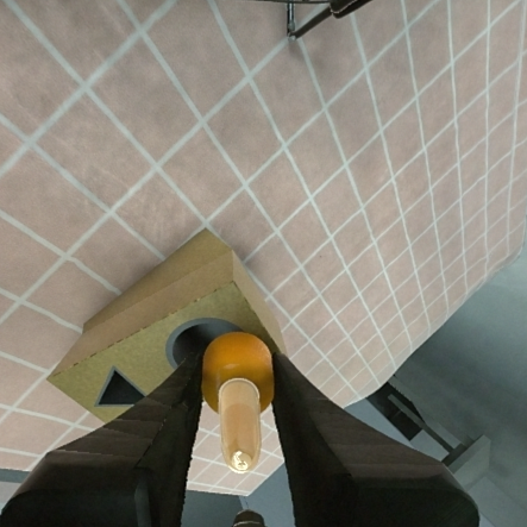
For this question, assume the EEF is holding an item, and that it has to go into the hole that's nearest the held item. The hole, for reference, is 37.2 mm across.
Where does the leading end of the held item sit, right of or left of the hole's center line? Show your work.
Leading end at [237, 361], hole at [209, 353]
Gap along the axis ≈ 6.5 mm
Pushed straight in, it lands at [236, 352]
Its miss has a component of 27.2 px right
Scale that way ≈ 2.01 px/mm
Offset = 27.2 / 2.01 = 13.5 mm
Final answer: right
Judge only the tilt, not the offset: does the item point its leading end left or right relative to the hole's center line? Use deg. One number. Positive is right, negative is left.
0
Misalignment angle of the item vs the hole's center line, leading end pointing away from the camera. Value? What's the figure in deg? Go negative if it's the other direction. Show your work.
If it were straight, the item would be seen about 46° from end-on
It's seen about 34° from end-on
Its tail end leans 46 - 34 = 12° towards the camera, so its leading end points away from the camera
Final answer: 12
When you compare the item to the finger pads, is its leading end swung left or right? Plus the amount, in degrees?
2 deg left
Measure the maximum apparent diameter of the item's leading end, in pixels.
68
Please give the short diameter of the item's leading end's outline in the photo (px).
59
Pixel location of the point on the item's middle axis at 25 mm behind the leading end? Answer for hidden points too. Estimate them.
[239, 400]
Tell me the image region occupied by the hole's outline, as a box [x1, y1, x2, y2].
[172, 323, 246, 379]
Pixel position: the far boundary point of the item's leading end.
[235, 390]
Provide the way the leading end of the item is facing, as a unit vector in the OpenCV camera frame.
[-0.01, -0.27, 0.96]
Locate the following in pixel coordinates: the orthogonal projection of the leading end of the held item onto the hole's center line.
[208, 363]
